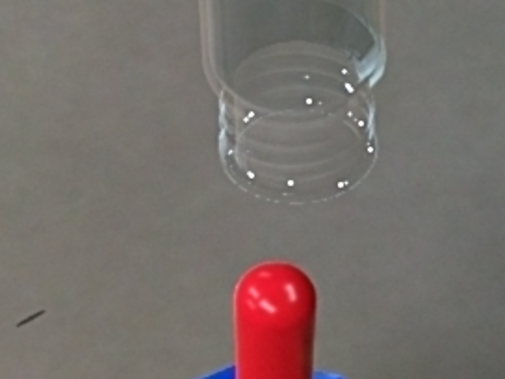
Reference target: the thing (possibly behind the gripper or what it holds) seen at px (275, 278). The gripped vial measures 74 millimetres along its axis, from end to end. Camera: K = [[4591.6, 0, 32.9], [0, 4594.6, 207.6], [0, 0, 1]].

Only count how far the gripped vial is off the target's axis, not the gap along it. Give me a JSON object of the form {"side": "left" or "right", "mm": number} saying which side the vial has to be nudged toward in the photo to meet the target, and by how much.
{"side": "left", "mm": 3.1}
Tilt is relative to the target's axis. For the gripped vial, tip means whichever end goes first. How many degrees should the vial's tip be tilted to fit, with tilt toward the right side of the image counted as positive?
-2°
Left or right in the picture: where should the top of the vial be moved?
Right
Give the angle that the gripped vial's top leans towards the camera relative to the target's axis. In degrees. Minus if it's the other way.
-6
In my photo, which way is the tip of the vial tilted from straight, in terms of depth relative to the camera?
Toward the camera
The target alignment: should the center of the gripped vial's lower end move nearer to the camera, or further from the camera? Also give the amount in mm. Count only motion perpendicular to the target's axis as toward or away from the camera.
Further, 5.4 mm
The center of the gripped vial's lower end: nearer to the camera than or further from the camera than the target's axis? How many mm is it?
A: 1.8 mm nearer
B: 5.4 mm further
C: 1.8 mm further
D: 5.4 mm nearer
D
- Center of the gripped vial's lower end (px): [298, 153]
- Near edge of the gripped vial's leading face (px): [297, 207]
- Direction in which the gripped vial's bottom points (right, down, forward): [0.07, 0.74, 0.67]
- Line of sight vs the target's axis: 41°
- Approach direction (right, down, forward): [0.03, 0.66, 0.75]
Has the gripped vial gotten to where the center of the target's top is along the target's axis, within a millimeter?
No
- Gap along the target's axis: 34.4 mm
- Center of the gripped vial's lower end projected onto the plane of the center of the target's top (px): [295, 305]
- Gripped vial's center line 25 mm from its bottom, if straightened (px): [300, 36]
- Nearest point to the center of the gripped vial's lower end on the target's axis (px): [277, 126]
